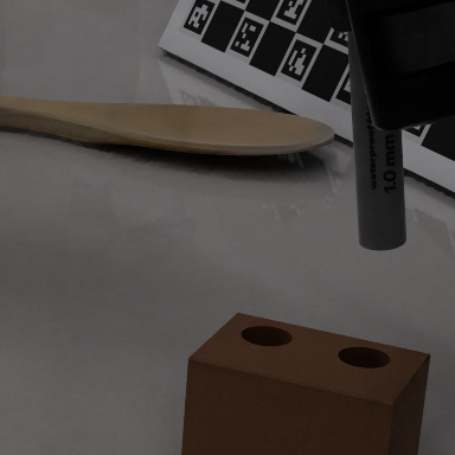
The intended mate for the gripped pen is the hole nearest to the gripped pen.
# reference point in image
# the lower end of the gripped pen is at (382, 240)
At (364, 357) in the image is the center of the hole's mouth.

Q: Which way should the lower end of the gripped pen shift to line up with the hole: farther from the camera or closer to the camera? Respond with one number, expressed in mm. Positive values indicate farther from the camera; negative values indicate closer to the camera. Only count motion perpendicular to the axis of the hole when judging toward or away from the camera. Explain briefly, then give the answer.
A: Bottom at (382, 240), hole at (364, 357)
Gap along the axis ≈ 31.3 mm
Pushed straight in, it lands at (368, 364)
Its miss has a component of 6.9 px closer to the camera
Scale that way ≈ 1.66 px/mm
Offset = 6.9 / 1.66 = 4.2 mm
=> 4.2
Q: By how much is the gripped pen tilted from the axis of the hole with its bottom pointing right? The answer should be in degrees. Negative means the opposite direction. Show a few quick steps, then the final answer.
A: Bottom at (382, 240)
20 mm back along its center line: (378, 159)
If it were straight, that would be at (392, 156)
The difference has a component of 13.3 px left
At about 4.47 px/mm, that's 13.3 / 4.47 = 3.0 mm
Its tail end leans asin(3.0 / 20) = 9° that way, so its bottom points right
=> 9
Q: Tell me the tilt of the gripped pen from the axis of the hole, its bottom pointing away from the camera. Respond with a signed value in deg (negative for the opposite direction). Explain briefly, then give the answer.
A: If it were straight, the gripped pen would be seen about 71° from end-on
It's seen about 64° from end-on
Its tail end leans 71 - 64 = 7° closer to the camera, so its bottom points farther from the camera
=> 7
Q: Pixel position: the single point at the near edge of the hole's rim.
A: (363, 367)
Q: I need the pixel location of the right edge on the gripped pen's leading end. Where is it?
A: (406, 239)
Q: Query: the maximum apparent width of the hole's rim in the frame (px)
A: 52 px
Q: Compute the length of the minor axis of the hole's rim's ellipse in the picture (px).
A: 20 px
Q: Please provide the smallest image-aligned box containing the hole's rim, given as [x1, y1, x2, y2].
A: [338, 346, 390, 368]
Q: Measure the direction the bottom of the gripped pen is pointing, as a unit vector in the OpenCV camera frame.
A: [0.08, 0.88, 0.48]
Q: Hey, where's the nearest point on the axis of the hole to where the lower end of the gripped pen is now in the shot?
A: (378, 233)
